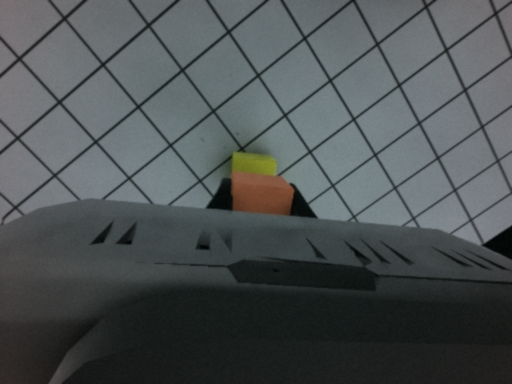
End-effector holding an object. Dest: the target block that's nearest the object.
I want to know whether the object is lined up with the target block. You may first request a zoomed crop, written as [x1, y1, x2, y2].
[190, 120, 300, 230]
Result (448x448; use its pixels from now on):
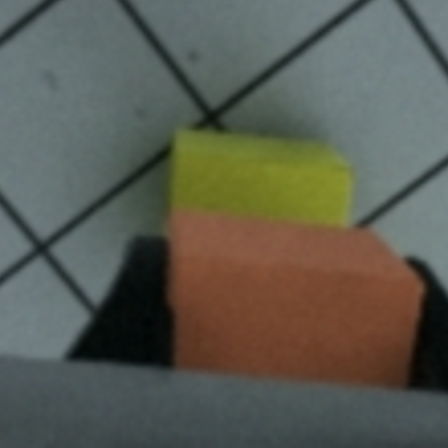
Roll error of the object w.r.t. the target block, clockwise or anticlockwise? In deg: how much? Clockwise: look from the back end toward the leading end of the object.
Clockwise, 1 deg
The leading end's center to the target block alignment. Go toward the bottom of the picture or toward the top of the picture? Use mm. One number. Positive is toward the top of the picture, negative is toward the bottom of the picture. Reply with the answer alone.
+5
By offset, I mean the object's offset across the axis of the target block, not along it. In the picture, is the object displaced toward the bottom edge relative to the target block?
Yes
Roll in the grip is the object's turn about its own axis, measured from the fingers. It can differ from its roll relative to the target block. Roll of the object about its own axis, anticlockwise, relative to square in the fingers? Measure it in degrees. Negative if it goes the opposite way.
0
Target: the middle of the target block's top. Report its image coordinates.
[255, 249]
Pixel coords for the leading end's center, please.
[261, 315]
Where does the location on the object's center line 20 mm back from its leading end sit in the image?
[274, 354]
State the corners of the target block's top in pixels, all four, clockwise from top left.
[172, 149], [355, 167], [333, 344], [156, 329]
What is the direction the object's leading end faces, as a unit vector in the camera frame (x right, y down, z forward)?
[-0.11, -0.27, 0.96]
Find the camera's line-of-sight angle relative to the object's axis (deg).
18 deg
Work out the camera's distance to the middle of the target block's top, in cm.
20.9 cm
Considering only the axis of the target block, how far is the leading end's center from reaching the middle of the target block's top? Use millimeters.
Unclear when looking along the axis: probably 11 to 33 mm. A look from the side would help.
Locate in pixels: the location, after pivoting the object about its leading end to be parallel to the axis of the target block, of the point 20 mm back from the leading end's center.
[271, 353]
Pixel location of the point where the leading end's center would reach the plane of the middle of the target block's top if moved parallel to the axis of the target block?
[251, 276]
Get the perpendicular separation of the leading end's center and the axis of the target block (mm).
5 mm
